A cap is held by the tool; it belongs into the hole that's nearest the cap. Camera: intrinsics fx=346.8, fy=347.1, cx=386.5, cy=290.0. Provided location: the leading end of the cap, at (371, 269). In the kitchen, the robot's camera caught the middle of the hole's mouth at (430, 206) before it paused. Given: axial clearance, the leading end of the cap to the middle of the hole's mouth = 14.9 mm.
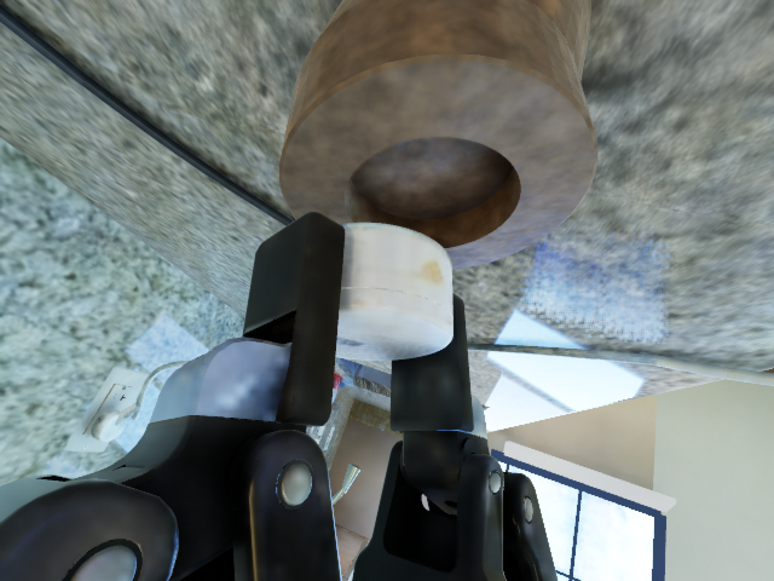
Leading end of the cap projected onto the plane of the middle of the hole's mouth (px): (374, 221)
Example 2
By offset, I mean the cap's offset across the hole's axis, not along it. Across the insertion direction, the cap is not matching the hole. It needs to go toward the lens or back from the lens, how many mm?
Toward the lens, 6.9 mm.
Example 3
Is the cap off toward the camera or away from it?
away
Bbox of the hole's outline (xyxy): [345, 136, 520, 249]
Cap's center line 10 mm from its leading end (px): (369, 305)
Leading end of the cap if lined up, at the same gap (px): (431, 256)
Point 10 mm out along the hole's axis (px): (431, 239)
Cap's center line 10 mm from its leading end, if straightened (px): (369, 305)
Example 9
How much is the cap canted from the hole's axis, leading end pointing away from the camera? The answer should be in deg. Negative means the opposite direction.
1.4
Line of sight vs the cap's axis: 61.4°
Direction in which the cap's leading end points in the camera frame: [0.03, -0.90, 0.43]
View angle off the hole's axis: 52.5°
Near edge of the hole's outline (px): (439, 136)
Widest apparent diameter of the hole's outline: 176 px
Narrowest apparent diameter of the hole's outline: 112 px
